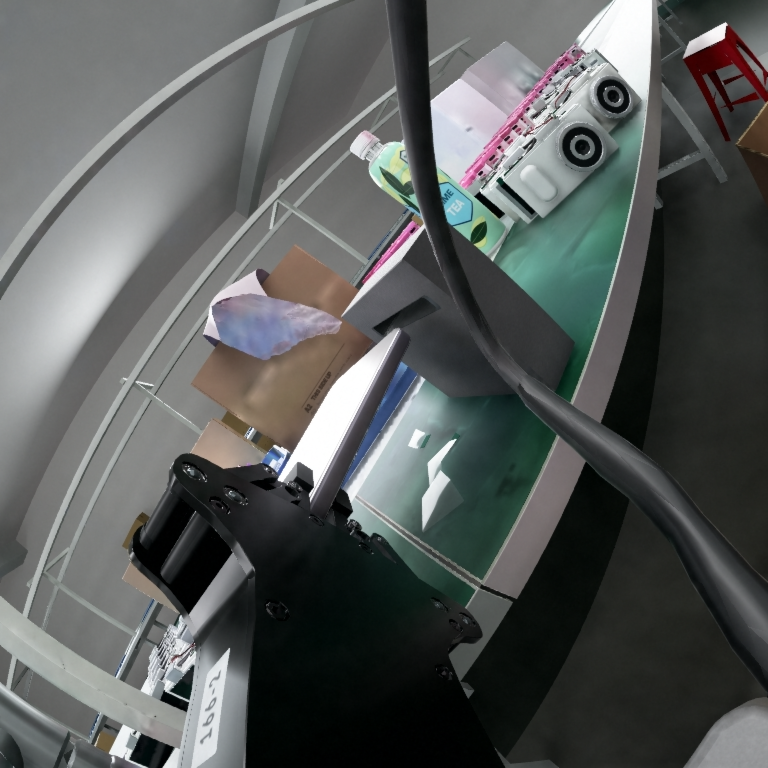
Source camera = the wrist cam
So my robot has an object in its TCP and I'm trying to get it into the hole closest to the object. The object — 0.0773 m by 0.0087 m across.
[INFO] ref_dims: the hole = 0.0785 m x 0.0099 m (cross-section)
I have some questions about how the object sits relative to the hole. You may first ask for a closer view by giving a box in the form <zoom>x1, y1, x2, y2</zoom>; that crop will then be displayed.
<zoom>210, 250, 450, 490</zoom>
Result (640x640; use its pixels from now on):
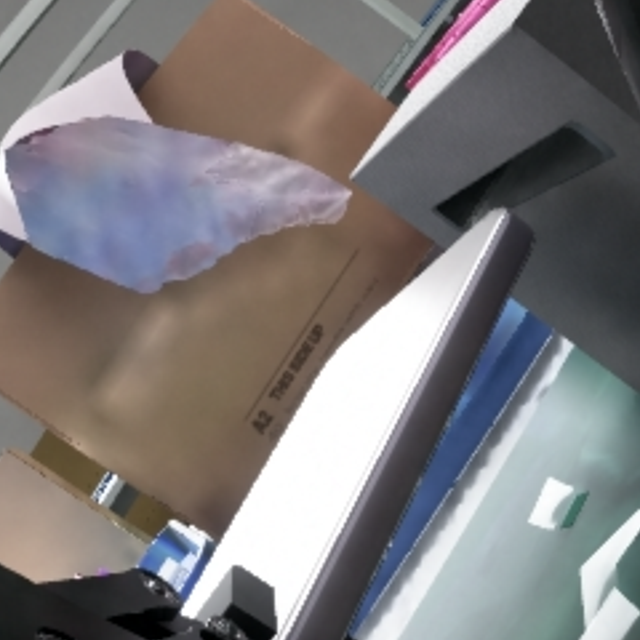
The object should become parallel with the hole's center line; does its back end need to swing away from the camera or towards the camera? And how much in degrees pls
Away, 25°
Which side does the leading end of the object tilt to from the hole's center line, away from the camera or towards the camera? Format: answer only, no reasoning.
Away
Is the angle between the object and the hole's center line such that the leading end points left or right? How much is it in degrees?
Left, 3°
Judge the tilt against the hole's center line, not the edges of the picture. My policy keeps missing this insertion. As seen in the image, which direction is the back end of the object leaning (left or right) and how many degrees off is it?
Right, 3 degrees
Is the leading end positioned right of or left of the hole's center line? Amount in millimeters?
Left, 2.0 mm
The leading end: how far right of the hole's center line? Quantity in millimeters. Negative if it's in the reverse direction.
-2.0
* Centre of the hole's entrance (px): (507, 186)
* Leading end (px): (427, 293)
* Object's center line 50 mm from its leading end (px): (325, 478)
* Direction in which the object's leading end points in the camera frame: [0.35, -0.71, 0.61]
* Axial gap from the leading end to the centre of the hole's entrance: 29.3 mm
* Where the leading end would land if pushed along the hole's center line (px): (497, 185)
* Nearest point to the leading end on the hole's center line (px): (436, 295)
